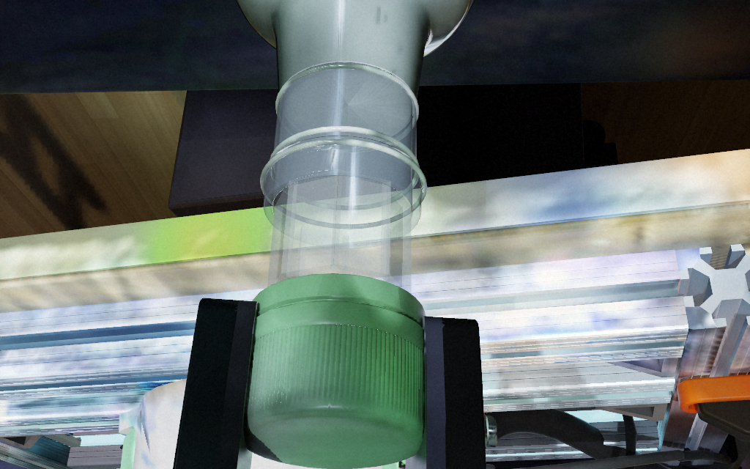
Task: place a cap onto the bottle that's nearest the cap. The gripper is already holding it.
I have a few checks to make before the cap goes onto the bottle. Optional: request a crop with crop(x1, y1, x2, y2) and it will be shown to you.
crop(180, 149, 500, 469)
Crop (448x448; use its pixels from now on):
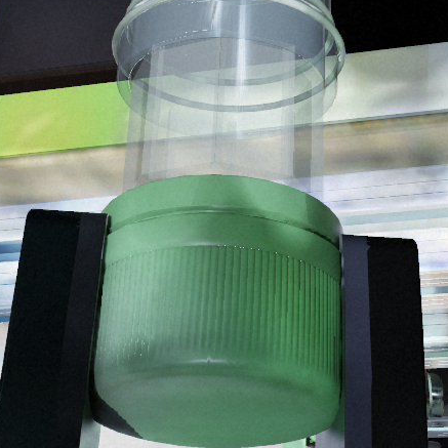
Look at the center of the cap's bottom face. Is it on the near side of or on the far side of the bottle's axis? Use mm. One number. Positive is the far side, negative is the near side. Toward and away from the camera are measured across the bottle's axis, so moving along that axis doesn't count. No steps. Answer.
0.2
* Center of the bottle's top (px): (221, 205)
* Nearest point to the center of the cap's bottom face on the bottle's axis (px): (220, 232)
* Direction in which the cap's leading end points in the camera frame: [0.01, -0.85, 0.53]
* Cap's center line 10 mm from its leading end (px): (216, 326)
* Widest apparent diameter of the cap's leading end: 246 px
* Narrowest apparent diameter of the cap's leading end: 109 px
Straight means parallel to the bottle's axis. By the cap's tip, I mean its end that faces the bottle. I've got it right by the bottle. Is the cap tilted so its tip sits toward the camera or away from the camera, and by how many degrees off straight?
Tip away from the camera, 4°
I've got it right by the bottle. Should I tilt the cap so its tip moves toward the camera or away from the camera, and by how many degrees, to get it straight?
Tip toward the camera, 4°
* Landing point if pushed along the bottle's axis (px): (221, 206)
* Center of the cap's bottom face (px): (220, 233)
